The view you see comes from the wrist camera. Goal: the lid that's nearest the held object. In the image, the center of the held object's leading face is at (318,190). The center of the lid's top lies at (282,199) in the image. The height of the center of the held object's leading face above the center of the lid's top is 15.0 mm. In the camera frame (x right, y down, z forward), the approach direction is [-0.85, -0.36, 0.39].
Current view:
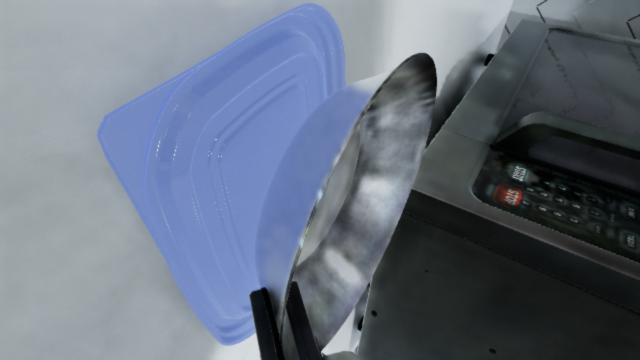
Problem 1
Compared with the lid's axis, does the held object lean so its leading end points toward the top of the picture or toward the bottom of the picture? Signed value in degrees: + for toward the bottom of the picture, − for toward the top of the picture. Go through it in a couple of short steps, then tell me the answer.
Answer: Leading end at (318,190)
20 mm back along its center line: (357,207)
If it were straight, that would be at (357,207)
The difference has a component of 0.1 px toward the top of the picture
At about 2.29 px/mm, that's 0.1 / 2.29 = 0.0 mm
Its tail end leans asin(0.0 / 20) = 0° that way
Final answer: 0

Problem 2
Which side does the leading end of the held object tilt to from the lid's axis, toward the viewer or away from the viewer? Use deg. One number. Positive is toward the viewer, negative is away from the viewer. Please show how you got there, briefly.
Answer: If it were straight, the held object would be seen about 67° from end-on
It's seen about 68° from end-on
Its tail end leans 68 - 67 = 1° away from the viewer, so its leading end points toward the viewer
Final answer: 1

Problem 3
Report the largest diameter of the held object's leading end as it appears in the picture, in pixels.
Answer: 212 px

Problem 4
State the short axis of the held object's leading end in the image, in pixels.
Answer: 82 px

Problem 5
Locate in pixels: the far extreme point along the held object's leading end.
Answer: (345,205)

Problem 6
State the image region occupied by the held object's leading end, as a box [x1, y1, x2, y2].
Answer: [251, 88, 365, 285]

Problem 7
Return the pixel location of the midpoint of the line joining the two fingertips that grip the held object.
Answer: (274,297)

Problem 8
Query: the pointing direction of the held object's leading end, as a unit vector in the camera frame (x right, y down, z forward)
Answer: [-0.85, -0.36, 0.38]

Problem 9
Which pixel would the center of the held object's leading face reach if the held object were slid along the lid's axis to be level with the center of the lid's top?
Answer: (291,178)
